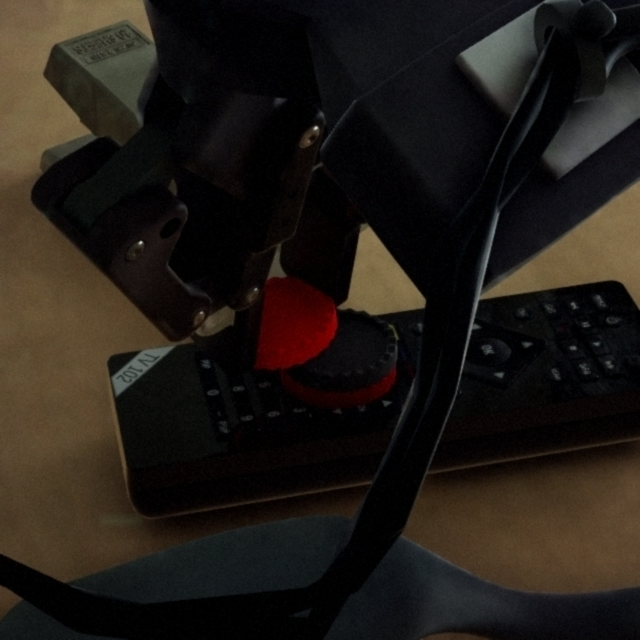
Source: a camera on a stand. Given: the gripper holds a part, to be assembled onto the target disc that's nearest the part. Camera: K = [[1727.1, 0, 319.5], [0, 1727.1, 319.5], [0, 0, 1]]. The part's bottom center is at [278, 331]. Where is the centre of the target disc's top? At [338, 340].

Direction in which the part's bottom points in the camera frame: [0.14, 0.75, 0.64]
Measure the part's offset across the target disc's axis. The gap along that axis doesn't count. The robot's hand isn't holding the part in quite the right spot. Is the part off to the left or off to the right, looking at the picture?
It's off to the left.
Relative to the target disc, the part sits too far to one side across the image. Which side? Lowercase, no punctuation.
left
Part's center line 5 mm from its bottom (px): [275, 317]
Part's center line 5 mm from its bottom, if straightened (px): [277, 316]
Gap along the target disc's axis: 7.9 mm
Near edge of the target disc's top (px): [341, 376]
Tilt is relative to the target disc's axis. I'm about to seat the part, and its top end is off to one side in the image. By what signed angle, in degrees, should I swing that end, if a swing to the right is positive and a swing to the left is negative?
7°
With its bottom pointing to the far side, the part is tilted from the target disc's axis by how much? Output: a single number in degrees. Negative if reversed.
5
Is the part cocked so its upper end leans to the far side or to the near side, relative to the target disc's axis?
Near side
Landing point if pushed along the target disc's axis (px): [280, 353]
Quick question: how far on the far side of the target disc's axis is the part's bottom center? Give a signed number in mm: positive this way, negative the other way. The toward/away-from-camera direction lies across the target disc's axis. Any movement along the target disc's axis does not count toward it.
-5.2
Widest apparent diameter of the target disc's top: 116 px
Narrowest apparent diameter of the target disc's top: 68 px
